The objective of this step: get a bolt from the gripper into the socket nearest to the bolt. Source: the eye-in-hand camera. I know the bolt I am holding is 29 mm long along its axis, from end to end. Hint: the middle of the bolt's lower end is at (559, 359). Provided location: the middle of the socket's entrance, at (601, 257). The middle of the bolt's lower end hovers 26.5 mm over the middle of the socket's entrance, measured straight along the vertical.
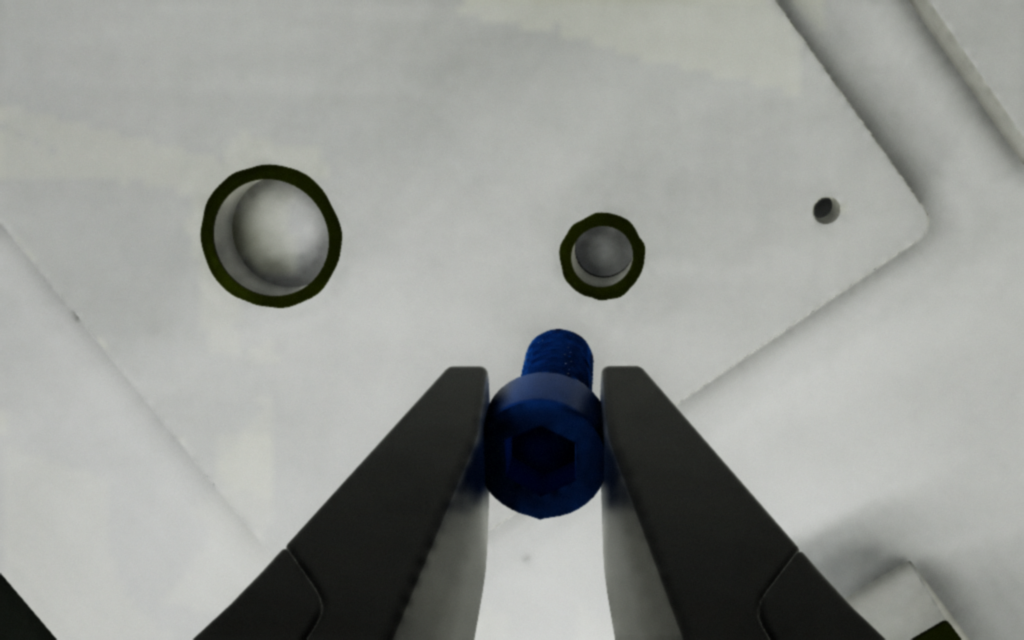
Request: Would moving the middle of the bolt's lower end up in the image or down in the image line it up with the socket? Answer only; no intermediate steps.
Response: up

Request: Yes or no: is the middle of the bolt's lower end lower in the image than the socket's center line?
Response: yes

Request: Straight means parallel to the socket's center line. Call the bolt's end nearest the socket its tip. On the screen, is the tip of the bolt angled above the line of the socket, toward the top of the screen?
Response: Yes

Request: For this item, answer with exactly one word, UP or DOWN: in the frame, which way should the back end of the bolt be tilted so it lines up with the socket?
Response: UP

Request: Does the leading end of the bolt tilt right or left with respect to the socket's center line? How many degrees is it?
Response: left, 1 deg

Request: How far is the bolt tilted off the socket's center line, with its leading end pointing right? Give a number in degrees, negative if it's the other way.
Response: -1
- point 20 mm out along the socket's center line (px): (595, 281)
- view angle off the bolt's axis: 21 deg
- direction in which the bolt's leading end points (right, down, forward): [0.10, -0.32, 0.94]
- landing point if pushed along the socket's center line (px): (574, 314)
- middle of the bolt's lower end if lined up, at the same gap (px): (592, 291)
